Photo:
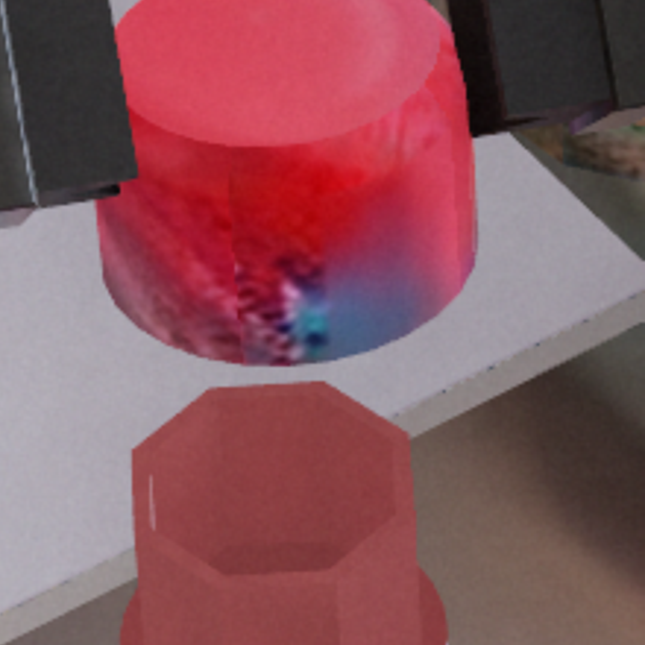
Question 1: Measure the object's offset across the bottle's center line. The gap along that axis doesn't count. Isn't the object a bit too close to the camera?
No

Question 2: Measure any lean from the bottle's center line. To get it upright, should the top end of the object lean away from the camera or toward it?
toward

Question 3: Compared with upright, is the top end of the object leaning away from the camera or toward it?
away

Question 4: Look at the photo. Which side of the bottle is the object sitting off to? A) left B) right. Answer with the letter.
B

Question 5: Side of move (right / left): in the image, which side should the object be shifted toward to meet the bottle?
Left

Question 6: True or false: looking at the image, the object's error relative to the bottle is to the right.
True
